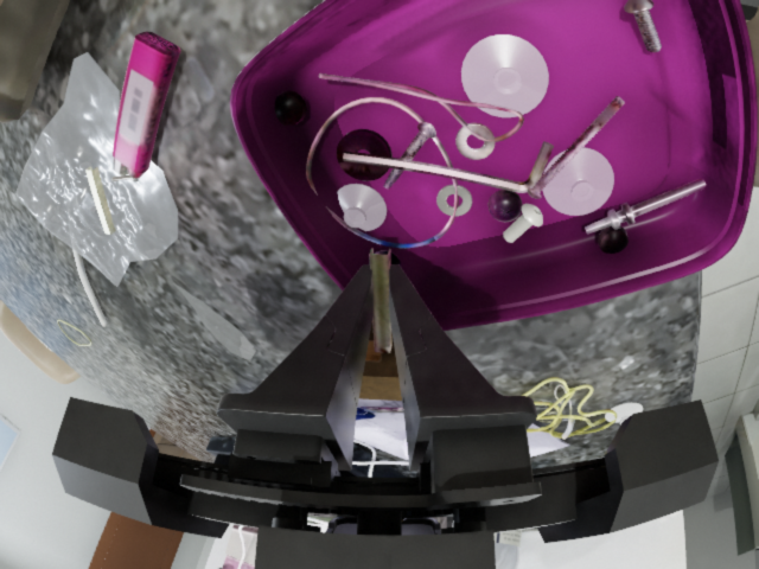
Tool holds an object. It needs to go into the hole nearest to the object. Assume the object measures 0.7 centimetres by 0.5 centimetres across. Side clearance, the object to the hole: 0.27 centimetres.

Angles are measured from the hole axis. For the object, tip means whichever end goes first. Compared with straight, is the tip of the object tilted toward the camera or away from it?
The tip is tilted 10° toward the camera.
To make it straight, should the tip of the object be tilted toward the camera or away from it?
The tip should be tilted 10° away from the camera.
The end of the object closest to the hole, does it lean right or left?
It leans left.
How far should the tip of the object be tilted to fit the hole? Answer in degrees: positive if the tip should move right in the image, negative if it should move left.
+2°
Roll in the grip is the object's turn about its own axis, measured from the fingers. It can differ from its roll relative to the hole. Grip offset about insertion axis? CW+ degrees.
+10°
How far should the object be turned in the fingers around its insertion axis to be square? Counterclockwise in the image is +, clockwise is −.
10°
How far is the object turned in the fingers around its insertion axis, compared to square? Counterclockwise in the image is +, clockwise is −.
-10°
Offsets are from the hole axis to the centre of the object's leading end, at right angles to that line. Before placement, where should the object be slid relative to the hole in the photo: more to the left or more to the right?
It should be slid more to the left.
